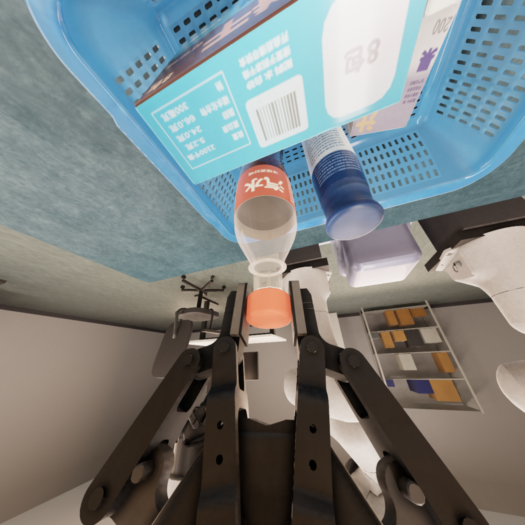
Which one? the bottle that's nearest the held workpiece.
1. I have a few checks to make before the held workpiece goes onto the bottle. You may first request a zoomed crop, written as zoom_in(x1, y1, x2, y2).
zoom_in(220, 270, 320, 370)
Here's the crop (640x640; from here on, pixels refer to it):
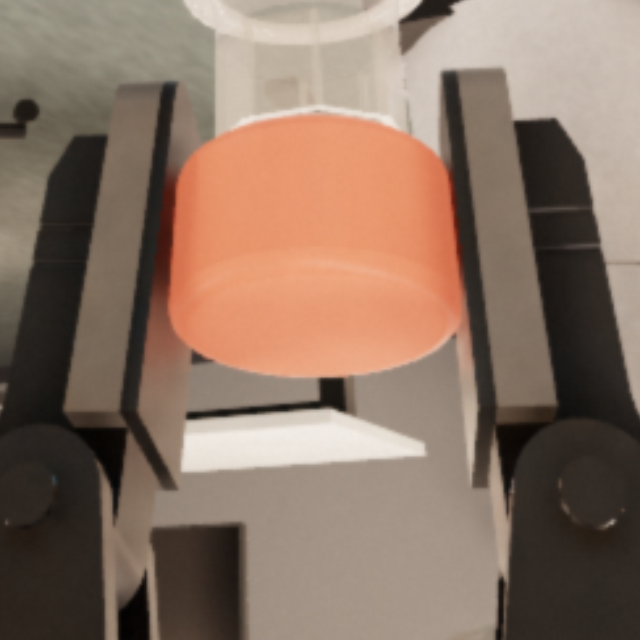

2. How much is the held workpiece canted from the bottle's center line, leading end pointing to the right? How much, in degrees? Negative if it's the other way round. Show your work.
Leading end at (312, 180)
10 mm back along its center line: (314, 267)
If it were straight, that would be at (317, 273)
The difference has a component of 2.2 px to the left
At about 9.66 px/mm, that's 2.2 / 9.66 = 0.2 mm
Its rear end leans asin(0.2 / 10) = 1° that way, so its leading end points to the right
Answer: +1

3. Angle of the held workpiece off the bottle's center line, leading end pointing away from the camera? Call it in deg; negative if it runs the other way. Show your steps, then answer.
Leading end at (312, 180)
10 mm back along its center line: (314, 267)
If it were straight, that would be at (317, 273)
The difference has a component of 4.4 px nearer to the camera
At about 2.39 px/mm, that's 4.4 / 2.39 = 1.8 mm
Its rear end leans asin(1.8 / 10) = 10° that way, so its leading end points further from the camera
Answer: +10

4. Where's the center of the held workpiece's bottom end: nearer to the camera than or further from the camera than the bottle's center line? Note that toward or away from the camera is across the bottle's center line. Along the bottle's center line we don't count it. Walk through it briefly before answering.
Leading end at (312, 180), bottle at (312, 141)
Gap along the axis ≈ 9.9 mm
Pushed straight on, it lands at (308, 95)
Its miss has a component of 46.0 px nearer to the camera
Scale that way ≈ 3.07 px/mm
Offset = 46.0 / 3.07 = 15.0 mm
Answer: Nearer
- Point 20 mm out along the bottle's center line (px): (320, 306)
